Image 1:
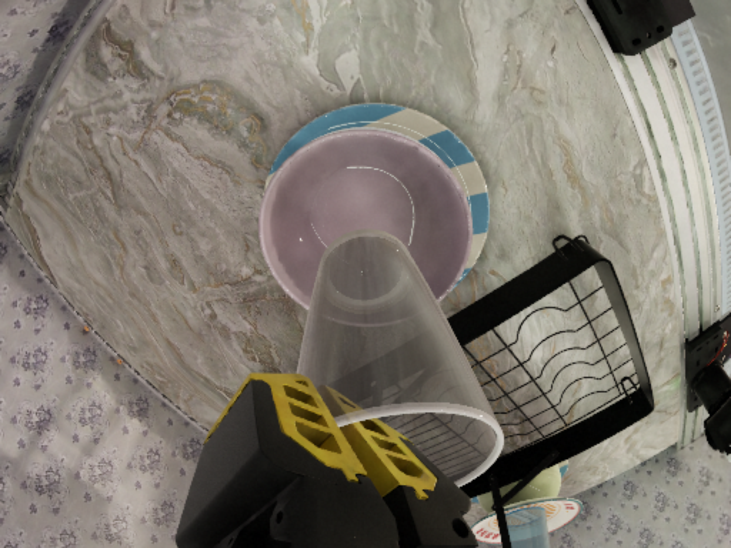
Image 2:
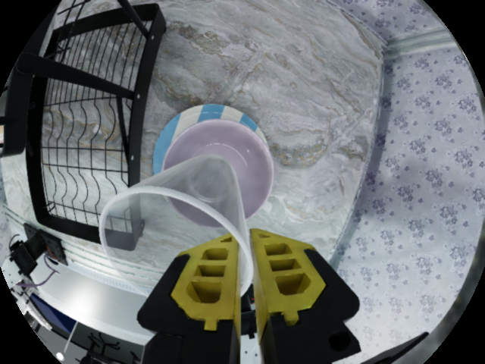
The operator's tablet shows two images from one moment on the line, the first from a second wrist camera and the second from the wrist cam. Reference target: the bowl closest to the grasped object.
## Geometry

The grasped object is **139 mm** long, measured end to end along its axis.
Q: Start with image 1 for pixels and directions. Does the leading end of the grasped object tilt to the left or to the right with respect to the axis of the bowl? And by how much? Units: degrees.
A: Left, 9°

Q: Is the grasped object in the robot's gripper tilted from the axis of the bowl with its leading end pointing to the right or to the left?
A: Left

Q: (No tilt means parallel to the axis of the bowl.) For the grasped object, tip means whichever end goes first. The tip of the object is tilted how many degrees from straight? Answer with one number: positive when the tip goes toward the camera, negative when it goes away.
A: +3°

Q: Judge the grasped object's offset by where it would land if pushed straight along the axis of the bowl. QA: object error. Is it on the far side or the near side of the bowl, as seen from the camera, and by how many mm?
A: Far side, 9.9 mm

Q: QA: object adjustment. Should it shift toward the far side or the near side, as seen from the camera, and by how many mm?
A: Near side, 9.9 mm

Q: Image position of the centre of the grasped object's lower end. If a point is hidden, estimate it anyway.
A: x=365, y=269

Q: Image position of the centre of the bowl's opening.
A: x=363, y=241

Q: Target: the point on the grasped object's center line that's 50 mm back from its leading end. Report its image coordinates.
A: x=373, y=319

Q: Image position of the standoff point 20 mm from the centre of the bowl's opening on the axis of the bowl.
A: x=361, y=253

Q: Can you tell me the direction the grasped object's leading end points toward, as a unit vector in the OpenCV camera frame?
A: [-0.08, -0.55, 0.83]

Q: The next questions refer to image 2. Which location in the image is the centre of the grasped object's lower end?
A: x=210, y=178

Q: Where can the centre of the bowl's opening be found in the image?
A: x=218, y=178

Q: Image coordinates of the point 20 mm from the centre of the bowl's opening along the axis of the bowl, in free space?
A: x=218, y=182

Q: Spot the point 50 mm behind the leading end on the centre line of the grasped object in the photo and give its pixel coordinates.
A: x=201, y=196

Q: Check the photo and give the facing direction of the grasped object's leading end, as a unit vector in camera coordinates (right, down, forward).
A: [0.00, -0.33, 0.94]

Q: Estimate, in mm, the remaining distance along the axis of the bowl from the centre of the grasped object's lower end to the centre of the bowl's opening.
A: 22.2 mm

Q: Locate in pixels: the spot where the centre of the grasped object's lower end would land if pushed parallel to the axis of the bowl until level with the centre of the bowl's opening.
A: x=211, y=174

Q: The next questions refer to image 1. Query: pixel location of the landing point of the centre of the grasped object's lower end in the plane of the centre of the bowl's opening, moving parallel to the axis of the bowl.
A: x=367, y=254

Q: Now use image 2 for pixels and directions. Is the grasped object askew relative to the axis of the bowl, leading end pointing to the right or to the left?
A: Right

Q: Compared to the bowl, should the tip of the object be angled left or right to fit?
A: Left.
